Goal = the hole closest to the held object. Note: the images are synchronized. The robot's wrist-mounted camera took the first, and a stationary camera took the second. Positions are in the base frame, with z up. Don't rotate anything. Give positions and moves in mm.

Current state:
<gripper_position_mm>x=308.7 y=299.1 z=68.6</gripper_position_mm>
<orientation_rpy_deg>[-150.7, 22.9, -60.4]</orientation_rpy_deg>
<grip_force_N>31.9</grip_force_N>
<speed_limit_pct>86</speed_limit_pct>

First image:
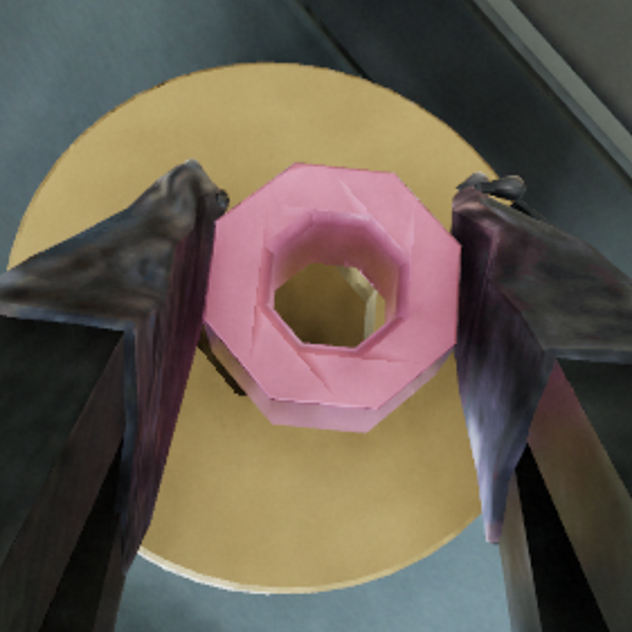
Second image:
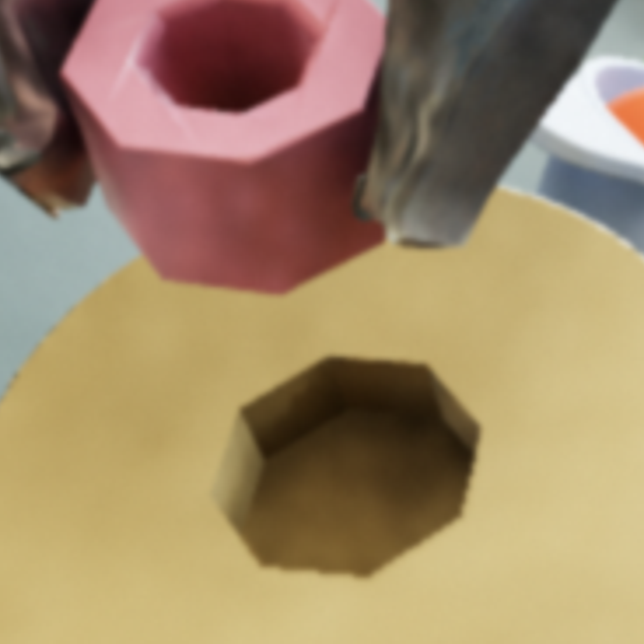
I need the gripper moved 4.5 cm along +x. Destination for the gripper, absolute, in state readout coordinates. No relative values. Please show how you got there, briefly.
Now at x=308.7 y=299.1 z=68.6
Move by x=45.0 y=0.0 z=0.0
x: 308.7 + 45.0 = 353.7
y: 299.1 + 0.0 = 299.1
z: 68.6 + 0.0 = 68.6
=> x=353.7 y=299.1 z=68.6
